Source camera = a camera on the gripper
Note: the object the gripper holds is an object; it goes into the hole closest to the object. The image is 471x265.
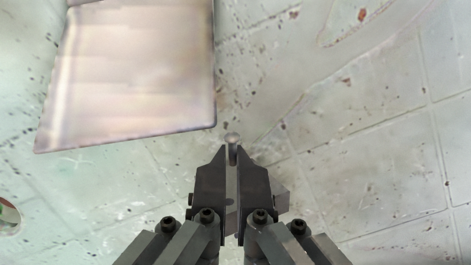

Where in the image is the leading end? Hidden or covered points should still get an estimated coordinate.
(233, 163)
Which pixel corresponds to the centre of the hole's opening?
(228, 201)
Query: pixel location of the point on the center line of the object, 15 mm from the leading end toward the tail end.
(232, 142)
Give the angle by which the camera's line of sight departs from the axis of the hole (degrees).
51
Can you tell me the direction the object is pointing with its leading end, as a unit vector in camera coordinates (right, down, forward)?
[0.02, 0.81, 0.58]
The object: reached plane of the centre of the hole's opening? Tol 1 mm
no
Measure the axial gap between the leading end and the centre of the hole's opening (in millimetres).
27
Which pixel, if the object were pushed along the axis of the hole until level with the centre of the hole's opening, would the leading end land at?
(234, 203)
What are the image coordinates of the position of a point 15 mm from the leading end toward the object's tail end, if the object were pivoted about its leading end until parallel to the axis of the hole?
(232, 139)
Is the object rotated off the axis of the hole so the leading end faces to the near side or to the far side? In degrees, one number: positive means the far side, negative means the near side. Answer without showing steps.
9
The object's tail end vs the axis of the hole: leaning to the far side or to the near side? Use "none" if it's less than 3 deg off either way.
near side
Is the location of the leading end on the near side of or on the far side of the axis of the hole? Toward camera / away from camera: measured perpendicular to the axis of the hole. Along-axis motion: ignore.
near side
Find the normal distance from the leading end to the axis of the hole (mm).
4
